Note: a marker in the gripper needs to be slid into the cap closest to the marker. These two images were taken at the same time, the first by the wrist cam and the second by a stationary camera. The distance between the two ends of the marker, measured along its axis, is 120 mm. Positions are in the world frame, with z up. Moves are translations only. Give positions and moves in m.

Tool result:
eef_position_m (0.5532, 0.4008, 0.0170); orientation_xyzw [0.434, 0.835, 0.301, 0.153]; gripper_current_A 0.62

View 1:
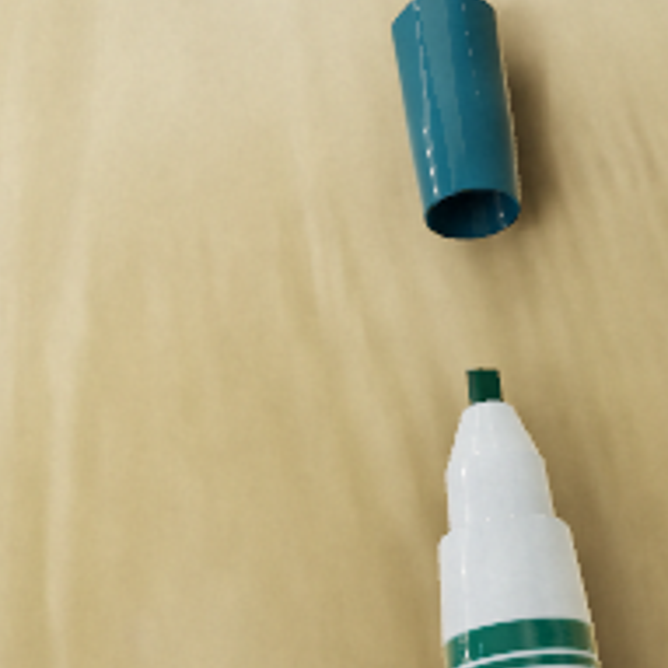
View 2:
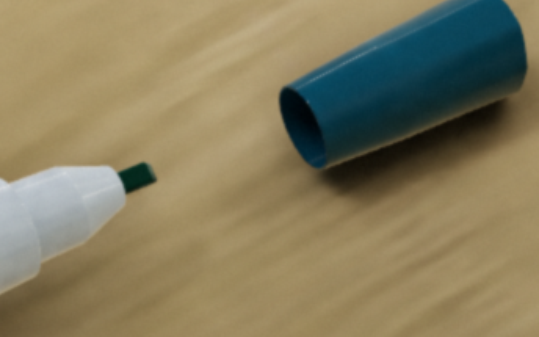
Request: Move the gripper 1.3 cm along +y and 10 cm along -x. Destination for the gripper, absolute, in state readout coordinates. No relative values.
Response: (0.4532, 0.4138, 0.0170)
